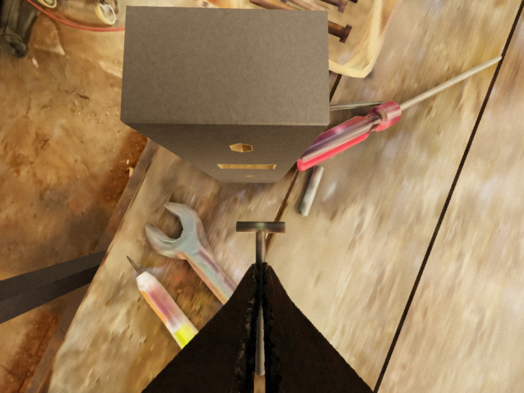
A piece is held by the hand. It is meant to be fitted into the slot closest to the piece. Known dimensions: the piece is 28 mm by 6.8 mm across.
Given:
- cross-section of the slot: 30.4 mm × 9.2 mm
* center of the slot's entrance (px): [247, 166]
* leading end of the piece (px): [260, 221]
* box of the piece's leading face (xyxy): [236, 221, 285, 221]
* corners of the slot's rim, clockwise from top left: [219, 164], [273, 164], [272, 168], [222, 168]
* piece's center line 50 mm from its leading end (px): [260, 311]
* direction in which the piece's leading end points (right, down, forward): [0.00, -1.00, 0.09]
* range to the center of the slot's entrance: 9.6 cm

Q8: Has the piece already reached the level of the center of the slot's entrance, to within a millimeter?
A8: no
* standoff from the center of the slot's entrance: 31.9 mm

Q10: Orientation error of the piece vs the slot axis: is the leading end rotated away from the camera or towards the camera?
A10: away

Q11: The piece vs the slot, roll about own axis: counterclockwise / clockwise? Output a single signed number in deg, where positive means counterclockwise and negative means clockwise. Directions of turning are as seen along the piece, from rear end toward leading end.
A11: 1.2

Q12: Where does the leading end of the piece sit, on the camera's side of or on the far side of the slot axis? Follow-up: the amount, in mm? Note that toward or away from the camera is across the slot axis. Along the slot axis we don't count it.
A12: Hard to tell from this view: probably between 6.0 mm to the camera's side and 5.0 mm to the far side. I'd look again from closer, or from another side.

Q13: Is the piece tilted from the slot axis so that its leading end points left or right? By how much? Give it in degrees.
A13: right, 0.1°
